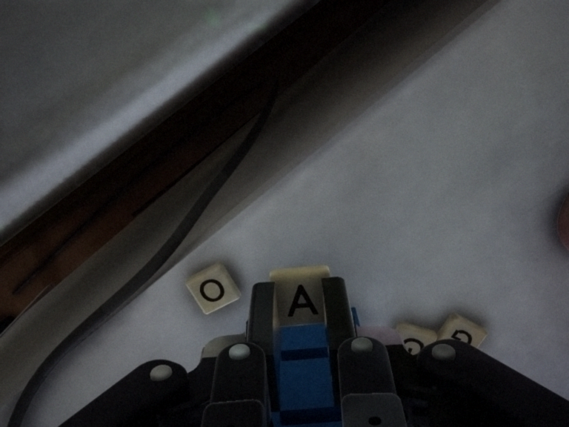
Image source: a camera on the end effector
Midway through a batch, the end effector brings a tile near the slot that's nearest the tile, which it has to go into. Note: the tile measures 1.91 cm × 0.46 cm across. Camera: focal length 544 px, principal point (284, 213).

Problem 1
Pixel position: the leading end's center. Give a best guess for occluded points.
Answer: (303, 322)
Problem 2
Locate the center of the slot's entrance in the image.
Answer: (312, 415)
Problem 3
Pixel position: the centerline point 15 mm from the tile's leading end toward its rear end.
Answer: (300, 281)
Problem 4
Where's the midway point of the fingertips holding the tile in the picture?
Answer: (302, 305)
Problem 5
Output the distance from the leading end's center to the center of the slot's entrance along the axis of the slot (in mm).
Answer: 33.6 mm
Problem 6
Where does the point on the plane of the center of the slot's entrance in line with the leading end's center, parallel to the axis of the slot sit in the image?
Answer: (312, 408)
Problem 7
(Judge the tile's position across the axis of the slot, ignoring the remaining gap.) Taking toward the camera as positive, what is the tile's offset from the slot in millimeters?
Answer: -3.9 mm
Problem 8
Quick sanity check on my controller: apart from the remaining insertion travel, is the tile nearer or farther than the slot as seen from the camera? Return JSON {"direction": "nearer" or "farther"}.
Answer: {"direction": "farther"}
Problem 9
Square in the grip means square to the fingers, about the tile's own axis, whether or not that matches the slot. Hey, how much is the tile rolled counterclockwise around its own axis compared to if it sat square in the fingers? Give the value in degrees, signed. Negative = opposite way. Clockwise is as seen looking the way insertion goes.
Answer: 2
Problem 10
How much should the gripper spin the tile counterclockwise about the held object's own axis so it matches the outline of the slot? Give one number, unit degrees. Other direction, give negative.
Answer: -1
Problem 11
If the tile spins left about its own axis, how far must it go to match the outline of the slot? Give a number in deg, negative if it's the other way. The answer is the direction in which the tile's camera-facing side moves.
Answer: 1
